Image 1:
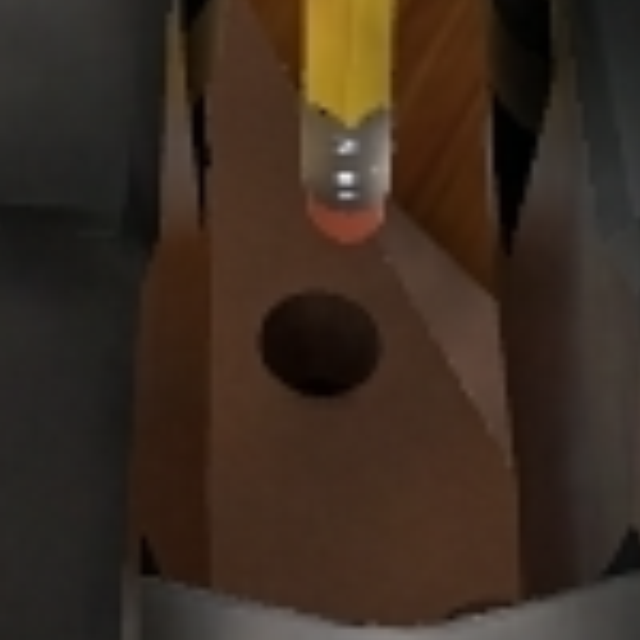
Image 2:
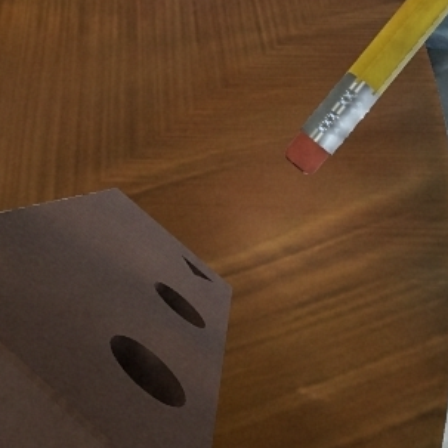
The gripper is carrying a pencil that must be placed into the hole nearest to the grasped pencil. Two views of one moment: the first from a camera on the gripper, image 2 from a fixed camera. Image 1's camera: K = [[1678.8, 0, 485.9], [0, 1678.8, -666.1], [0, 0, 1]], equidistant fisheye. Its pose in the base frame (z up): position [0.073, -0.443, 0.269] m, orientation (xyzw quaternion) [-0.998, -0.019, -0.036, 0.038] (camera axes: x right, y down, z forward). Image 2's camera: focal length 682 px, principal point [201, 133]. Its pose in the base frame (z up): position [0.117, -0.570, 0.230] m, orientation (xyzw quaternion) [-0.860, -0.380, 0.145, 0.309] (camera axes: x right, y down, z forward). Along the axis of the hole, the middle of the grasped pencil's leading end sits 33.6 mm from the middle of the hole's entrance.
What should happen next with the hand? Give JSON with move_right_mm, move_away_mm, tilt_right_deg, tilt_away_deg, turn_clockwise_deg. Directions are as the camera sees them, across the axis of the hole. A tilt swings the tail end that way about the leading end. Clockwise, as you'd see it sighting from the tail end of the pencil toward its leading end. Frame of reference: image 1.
{"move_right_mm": -2.2, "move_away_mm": 5.9, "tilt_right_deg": 0, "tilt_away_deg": 1, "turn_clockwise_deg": 0}
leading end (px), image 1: [345, 213]
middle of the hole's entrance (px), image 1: [320, 342]
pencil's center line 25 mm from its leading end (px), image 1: [348, 35]
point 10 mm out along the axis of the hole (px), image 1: [320, 294]
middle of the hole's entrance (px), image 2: [179, 304]
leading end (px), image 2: [295, 166]
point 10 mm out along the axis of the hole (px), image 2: [213, 263]
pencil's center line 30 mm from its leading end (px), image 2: [402, 36]
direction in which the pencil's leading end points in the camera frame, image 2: [-0.63, 0.77, 0.02]
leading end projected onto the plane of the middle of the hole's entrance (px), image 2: [174, 310]
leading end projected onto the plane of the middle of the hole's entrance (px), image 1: [341, 391]
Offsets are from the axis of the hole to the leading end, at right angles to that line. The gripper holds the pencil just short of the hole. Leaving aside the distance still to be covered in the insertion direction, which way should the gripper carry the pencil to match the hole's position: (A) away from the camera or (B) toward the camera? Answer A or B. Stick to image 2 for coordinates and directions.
A
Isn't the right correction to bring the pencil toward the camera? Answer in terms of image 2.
No
